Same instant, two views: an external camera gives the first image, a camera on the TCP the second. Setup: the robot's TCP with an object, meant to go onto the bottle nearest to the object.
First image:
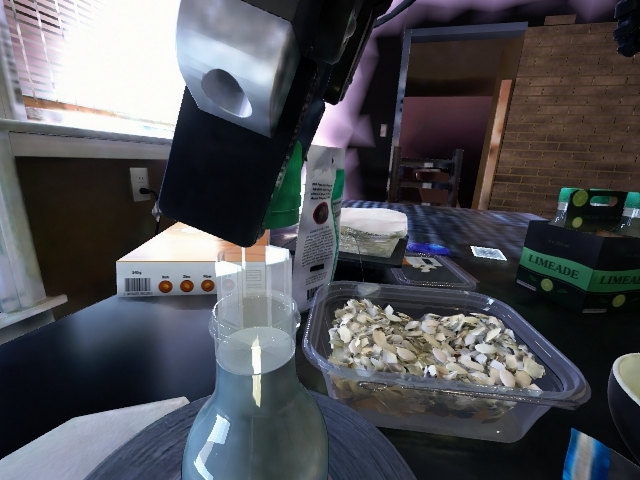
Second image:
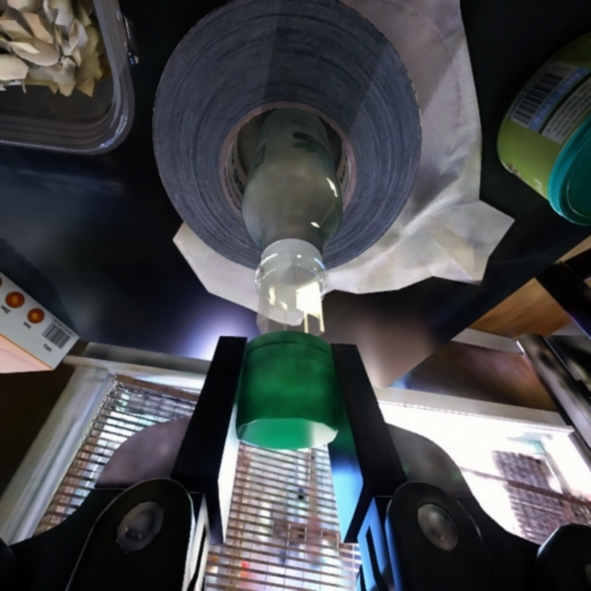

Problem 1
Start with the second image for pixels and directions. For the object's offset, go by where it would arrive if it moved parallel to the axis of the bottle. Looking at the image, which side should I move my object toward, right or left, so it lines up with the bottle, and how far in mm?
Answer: Right, 1 mm

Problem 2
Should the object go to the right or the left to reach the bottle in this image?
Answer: The right

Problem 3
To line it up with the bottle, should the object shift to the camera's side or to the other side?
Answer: the camera's side

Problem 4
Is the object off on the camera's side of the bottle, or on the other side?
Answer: the other side
